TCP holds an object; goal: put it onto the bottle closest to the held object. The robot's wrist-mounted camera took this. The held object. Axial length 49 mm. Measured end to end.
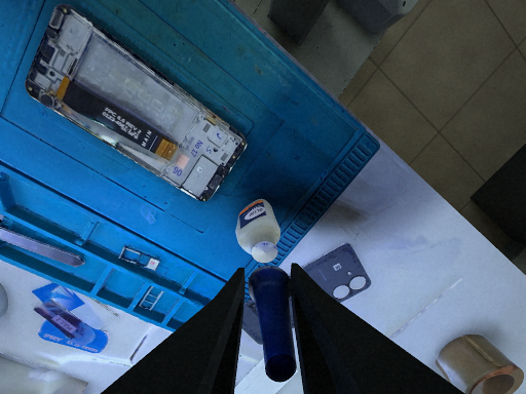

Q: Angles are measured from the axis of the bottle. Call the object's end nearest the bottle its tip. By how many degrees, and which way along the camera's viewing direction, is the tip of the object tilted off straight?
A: 10° away from the camera
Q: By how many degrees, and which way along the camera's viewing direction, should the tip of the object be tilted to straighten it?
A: 10° toward the camera
